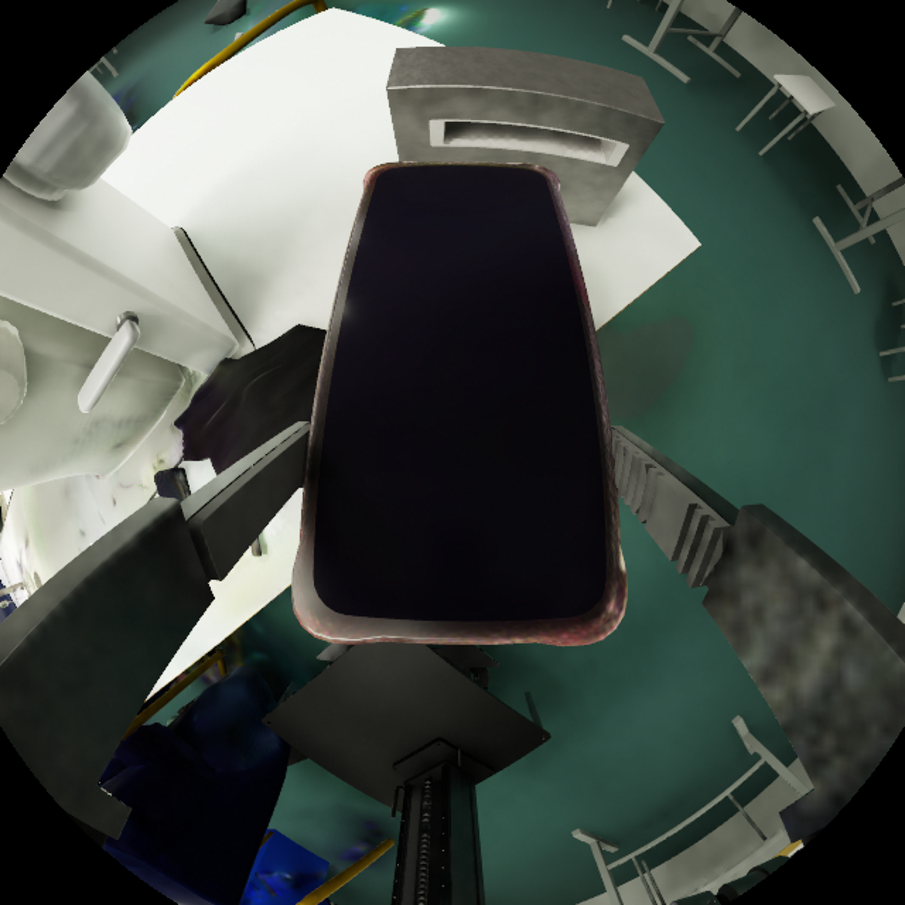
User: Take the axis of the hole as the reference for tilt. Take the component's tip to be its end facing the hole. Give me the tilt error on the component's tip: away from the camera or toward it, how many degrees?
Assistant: Away from the camera, 16°
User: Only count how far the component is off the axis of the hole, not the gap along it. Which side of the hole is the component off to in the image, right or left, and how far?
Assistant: Left, 33 mm
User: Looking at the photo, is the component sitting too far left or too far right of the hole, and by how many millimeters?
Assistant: Too far left, 33 mm
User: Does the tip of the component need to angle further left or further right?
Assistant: Further right
